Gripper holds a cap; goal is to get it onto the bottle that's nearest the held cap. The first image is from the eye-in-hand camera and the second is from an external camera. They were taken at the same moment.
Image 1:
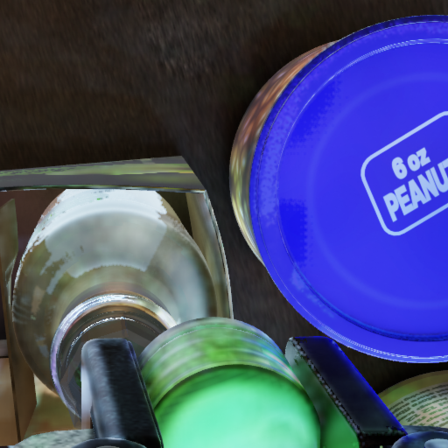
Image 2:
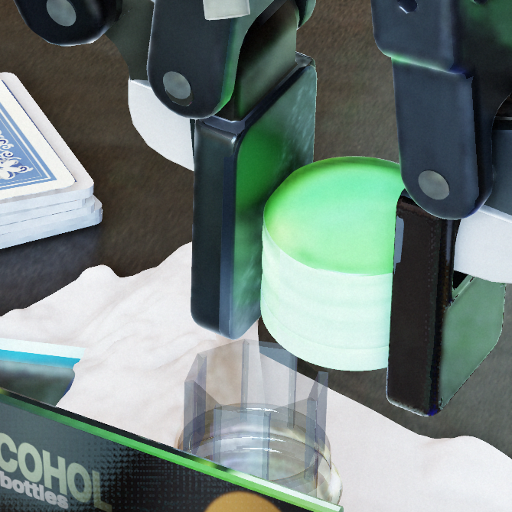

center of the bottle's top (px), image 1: (121, 389)
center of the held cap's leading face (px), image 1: (209, 394)
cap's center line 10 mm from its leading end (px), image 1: (221, 423)
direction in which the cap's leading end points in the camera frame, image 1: [-0.01, -0.26, 0.97]
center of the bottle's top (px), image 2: (256, 377)
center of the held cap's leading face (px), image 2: (353, 309)
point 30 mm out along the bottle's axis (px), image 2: (262, 194)
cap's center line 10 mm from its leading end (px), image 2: (355, 255)
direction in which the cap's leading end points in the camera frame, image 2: [0.03, 0.76, 0.65]
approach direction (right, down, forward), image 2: [0.01, 0.86, 0.51]
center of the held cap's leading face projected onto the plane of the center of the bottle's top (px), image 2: (349, 394)
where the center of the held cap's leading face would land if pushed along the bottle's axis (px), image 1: (200, 370)

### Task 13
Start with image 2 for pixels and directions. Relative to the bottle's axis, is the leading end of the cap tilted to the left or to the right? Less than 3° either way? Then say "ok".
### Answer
ok

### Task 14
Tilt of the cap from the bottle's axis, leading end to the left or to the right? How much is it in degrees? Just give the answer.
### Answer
0.6° right

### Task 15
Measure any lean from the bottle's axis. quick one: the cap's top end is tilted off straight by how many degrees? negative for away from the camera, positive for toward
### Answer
+10.4°

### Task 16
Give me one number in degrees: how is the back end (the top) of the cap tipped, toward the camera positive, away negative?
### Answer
+10.4°

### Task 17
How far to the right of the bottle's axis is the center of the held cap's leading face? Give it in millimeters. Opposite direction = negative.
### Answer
+13.2

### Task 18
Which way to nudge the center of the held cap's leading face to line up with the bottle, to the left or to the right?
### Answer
left

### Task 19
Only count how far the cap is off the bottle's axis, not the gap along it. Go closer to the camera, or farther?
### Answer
Farther.
